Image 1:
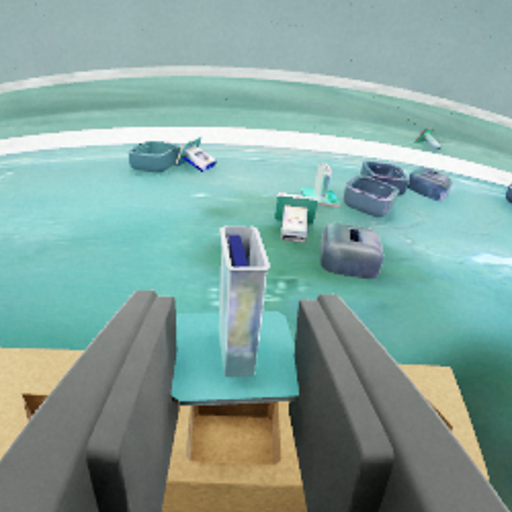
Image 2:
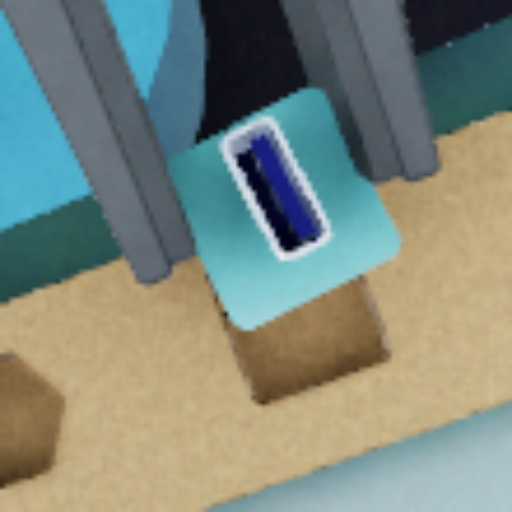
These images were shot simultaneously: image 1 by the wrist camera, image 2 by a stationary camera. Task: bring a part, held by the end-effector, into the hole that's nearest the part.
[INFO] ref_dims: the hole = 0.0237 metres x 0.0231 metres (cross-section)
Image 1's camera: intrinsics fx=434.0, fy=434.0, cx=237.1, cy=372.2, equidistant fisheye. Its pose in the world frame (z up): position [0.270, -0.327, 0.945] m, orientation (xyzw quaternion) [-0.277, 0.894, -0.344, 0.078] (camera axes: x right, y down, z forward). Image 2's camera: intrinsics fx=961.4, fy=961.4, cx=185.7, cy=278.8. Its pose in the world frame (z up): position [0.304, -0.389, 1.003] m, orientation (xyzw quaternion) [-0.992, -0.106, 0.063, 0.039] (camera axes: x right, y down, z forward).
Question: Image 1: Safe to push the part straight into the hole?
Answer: Not yet. Swing the part's tail end 4 degrees towards the camera, pivoting on its leading end. Roll it 7 degrees clockwise, as seen from its tail end. Move the part 1.1 mm right and 10.3 mm away from the camera. Then push it straight in.

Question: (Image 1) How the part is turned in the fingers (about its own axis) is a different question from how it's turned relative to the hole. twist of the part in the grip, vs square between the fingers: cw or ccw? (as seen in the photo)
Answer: ccw

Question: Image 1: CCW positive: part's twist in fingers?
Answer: +6°

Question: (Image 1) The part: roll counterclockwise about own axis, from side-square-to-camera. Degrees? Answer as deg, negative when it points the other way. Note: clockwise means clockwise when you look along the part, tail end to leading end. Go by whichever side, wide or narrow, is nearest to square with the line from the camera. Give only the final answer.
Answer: 8

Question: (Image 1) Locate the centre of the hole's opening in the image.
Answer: (234, 422)

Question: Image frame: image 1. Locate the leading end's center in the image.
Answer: (233, 361)

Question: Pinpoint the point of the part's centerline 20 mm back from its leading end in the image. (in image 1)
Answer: (240, 263)

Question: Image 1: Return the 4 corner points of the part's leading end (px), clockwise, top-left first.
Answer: (172, 323), (282, 320), (306, 405), (172, 411)

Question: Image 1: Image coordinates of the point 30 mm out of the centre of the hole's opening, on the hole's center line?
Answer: (241, 337)

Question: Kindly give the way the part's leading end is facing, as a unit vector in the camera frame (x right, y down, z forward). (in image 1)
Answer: [-0.05, 0.71, 0.70]

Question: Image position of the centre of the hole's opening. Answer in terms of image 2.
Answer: (297, 311)

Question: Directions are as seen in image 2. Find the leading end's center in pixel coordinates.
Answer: (278, 210)

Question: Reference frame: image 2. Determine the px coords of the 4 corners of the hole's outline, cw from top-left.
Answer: (201, 266), (340, 213), (397, 357), (254, 409)

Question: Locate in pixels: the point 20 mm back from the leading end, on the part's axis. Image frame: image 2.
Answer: (279, 191)

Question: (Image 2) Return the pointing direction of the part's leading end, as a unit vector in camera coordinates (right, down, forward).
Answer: [0.09, 0.02, 1.00]

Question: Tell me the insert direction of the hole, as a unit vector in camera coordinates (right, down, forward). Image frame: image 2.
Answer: [0.12, 0.09, 0.99]

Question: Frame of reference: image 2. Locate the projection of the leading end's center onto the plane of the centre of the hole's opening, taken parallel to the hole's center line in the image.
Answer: (283, 245)

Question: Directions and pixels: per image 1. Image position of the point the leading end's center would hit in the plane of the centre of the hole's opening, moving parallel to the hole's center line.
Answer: (227, 457)
